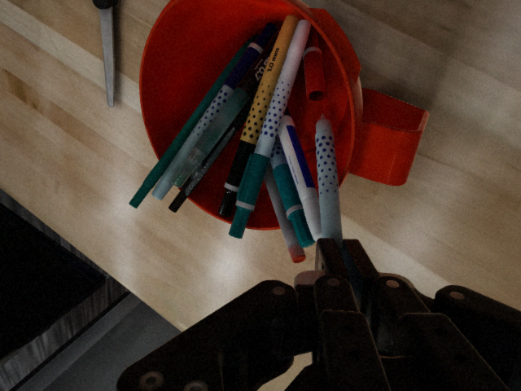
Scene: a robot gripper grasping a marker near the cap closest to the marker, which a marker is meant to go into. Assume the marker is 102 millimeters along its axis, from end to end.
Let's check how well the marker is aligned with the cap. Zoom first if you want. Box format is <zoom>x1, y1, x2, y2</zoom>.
<zoom>260, 40, 380, 160</zoom>
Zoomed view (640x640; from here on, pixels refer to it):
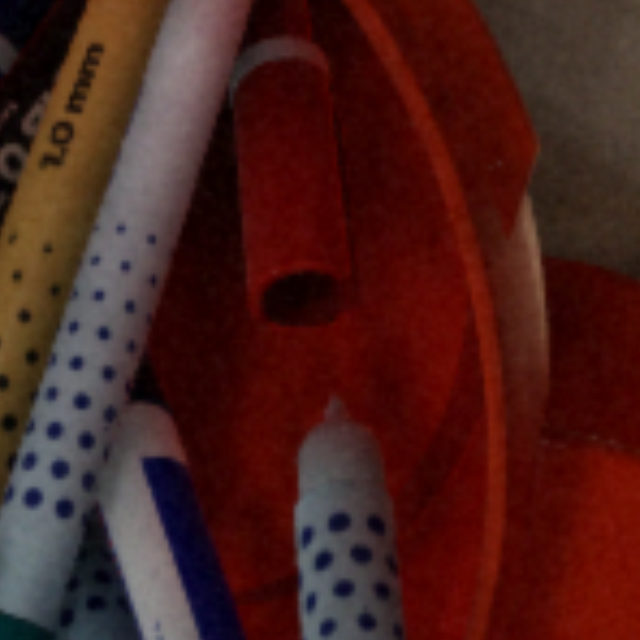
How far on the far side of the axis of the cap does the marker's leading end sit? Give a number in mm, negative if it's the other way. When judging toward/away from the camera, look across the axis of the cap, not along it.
-2.5
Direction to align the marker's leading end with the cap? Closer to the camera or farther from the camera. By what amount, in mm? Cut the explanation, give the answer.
2.5 mm farther
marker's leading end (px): (335, 396)
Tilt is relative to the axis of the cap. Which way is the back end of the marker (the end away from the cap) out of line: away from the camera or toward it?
Toward it
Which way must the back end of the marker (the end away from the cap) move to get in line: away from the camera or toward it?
Away from the camera
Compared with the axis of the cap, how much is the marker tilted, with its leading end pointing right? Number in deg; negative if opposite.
+1
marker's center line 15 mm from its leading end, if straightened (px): (347, 514)
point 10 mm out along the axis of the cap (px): (310, 373)
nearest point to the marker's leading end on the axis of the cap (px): (314, 414)
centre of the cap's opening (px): (303, 300)
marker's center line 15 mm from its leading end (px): (343, 510)
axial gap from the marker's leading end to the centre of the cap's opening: 15.5 mm
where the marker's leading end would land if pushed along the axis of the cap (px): (323, 281)
